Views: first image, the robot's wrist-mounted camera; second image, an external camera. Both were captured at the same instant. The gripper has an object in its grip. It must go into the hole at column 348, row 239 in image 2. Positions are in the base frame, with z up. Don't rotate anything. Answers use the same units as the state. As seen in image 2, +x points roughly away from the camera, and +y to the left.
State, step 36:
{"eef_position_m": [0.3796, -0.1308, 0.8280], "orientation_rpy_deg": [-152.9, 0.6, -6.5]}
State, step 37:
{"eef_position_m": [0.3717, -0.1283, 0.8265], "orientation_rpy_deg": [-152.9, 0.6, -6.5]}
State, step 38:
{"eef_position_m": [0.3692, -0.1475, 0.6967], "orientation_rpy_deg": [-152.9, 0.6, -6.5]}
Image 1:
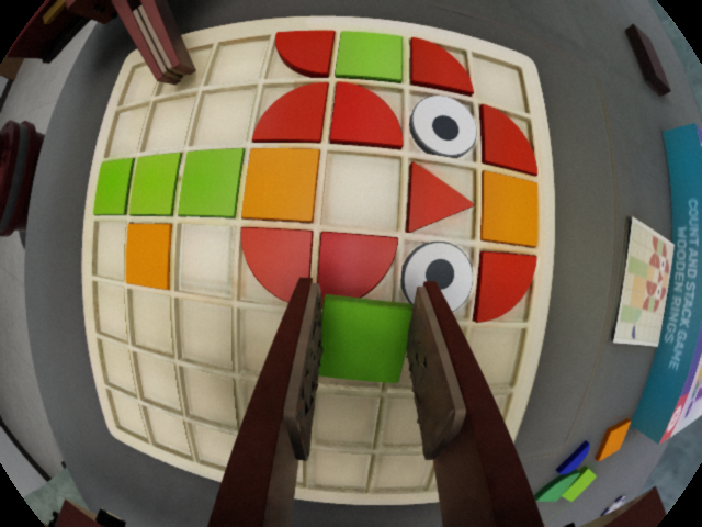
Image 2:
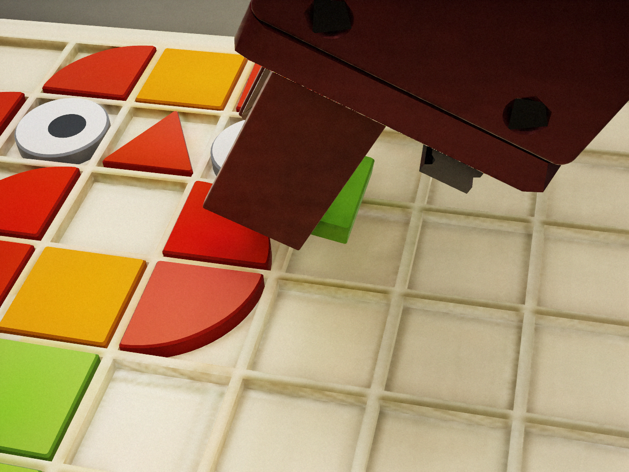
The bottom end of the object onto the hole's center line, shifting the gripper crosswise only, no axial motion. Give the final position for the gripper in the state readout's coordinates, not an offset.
[0.3637, -0.1573, 0.6967]
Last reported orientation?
[-152.9, 0.6, -6.5]
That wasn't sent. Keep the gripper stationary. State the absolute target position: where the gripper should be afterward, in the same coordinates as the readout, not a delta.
[0.3692, -0.1475, 0.6967]
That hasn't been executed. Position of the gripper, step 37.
[0.3717, -0.1283, 0.8265]
